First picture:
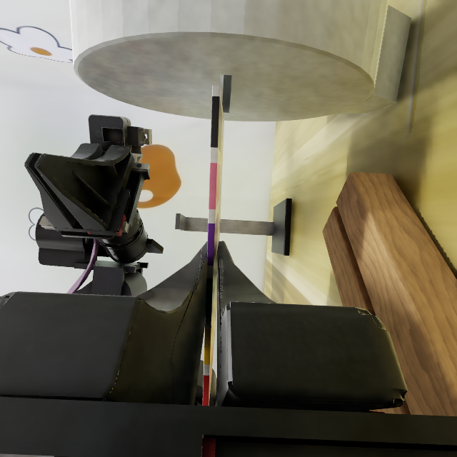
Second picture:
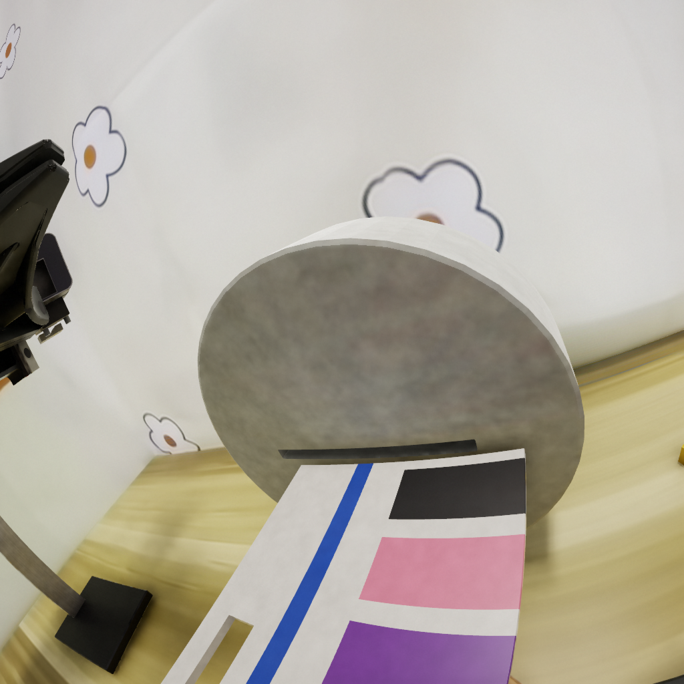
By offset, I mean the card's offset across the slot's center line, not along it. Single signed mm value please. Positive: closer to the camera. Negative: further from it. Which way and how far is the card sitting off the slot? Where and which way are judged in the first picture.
17.3

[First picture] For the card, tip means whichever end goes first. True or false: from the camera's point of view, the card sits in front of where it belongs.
True

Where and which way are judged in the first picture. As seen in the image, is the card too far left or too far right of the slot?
Too far left
